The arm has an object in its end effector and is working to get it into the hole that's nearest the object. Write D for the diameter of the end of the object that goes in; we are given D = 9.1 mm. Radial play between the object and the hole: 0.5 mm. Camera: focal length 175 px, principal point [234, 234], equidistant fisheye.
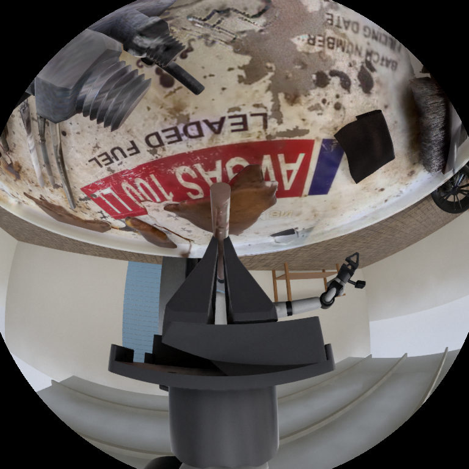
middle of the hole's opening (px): [221, 279]
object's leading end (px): [221, 276]
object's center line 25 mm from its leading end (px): [221, 264]
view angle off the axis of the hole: 11.3°
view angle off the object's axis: 26.7°
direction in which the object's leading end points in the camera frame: [-0.05, 0.65, 0.76]
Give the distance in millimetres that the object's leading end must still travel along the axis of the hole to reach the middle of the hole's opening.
Can't tell exactly from nearly end-on: probably 0 to 18 mm. A side view would help.
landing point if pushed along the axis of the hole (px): [221, 278]
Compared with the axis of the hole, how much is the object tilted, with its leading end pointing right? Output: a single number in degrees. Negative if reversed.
0.4
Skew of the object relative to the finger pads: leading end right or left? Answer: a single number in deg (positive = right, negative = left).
0.9
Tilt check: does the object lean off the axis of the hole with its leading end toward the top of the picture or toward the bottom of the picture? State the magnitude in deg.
14.5° down
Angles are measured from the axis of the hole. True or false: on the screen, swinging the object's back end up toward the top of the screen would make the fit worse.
True
